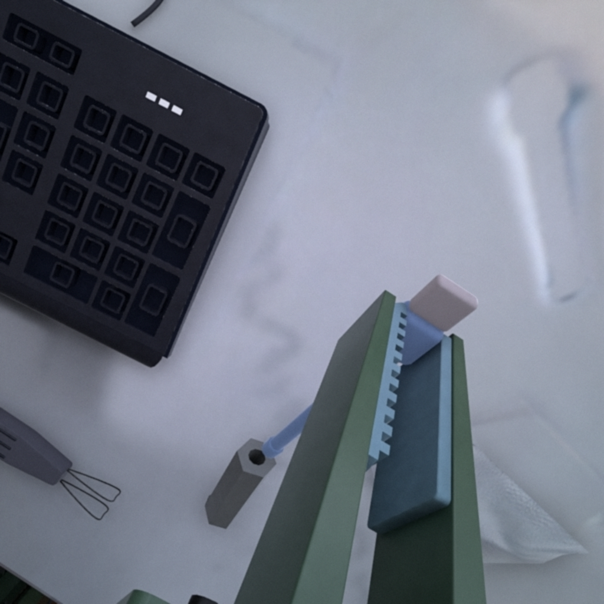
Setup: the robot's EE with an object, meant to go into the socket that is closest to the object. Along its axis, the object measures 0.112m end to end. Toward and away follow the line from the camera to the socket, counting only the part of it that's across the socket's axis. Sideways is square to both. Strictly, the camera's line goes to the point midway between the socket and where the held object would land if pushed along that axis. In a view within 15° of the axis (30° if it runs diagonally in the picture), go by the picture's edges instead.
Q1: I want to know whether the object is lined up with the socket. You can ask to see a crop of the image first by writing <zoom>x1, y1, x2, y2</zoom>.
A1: <zoom>190, 390, 330, 530</zoom>
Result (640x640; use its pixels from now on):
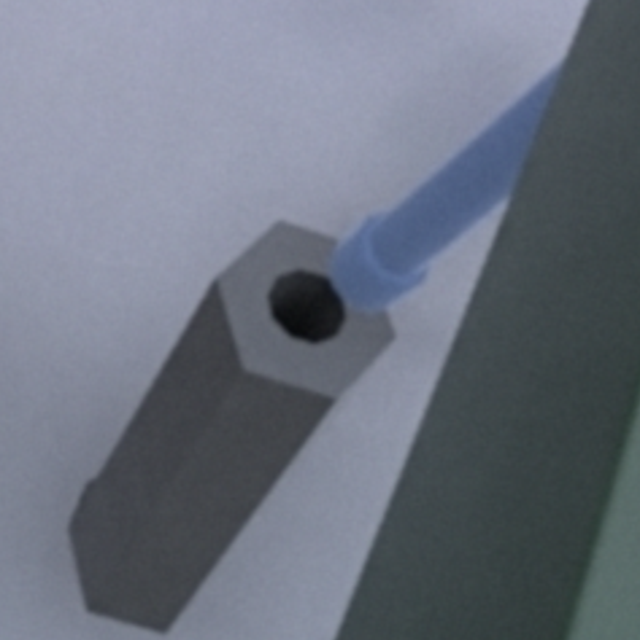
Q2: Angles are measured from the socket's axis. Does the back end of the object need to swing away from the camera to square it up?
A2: Yes
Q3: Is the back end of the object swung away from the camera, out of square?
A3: No
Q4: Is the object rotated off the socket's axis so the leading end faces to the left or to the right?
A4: Left
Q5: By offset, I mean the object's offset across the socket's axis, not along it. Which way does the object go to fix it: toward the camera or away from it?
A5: Away from the camera, 5 mm.
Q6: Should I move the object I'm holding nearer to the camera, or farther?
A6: I should move it farther.
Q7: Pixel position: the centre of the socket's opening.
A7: (306, 306)
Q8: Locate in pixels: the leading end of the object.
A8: (363, 276)
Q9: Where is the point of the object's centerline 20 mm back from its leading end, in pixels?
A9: (454, 199)
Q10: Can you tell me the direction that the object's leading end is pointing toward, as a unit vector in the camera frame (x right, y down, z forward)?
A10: [-0.44, 0.57, 0.69]
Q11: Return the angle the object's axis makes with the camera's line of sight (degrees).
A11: 28.9
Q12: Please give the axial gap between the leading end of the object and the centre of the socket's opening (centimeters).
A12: 1.7
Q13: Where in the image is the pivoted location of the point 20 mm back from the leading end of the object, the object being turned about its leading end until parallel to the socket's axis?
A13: (440, 164)
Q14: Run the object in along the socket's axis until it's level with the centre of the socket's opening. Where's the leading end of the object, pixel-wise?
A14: (306, 359)
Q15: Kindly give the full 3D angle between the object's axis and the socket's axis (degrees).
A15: 9.3
